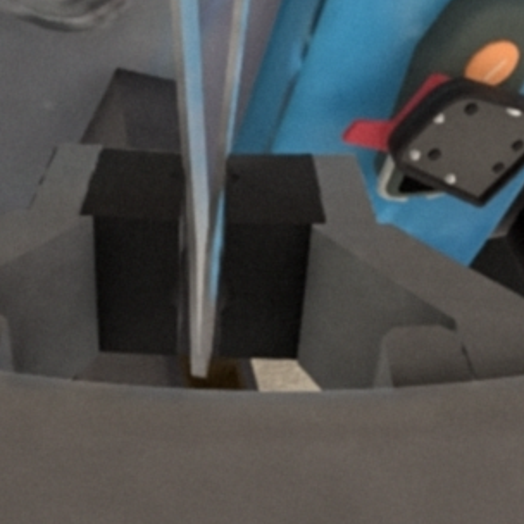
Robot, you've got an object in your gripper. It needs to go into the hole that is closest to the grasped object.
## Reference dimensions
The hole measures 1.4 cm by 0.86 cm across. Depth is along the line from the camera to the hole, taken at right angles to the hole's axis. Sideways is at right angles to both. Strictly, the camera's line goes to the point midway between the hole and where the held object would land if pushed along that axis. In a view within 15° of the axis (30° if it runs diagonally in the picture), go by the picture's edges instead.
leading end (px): (202, 363)
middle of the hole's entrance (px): (219, 402)
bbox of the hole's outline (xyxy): [185, 363, 254, 441]
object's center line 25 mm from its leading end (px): (205, 248)
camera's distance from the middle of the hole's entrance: 13.0 cm
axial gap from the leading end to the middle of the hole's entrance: 10 mm
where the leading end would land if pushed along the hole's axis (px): (174, 393)
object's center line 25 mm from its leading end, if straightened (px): (285, 264)
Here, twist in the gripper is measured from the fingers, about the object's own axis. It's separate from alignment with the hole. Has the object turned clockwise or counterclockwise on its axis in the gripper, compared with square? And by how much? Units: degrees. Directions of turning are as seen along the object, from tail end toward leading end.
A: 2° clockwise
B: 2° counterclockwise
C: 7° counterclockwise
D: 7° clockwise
D
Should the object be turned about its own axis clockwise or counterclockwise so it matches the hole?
counterclockwise
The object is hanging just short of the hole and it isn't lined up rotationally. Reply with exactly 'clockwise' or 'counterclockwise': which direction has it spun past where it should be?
clockwise
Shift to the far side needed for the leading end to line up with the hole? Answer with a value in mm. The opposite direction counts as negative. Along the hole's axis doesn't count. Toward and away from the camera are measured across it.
4
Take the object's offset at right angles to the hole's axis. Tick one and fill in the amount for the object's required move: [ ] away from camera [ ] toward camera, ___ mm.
Away from camera, 4 mm
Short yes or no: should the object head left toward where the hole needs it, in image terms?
No
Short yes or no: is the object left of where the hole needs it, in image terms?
Yes
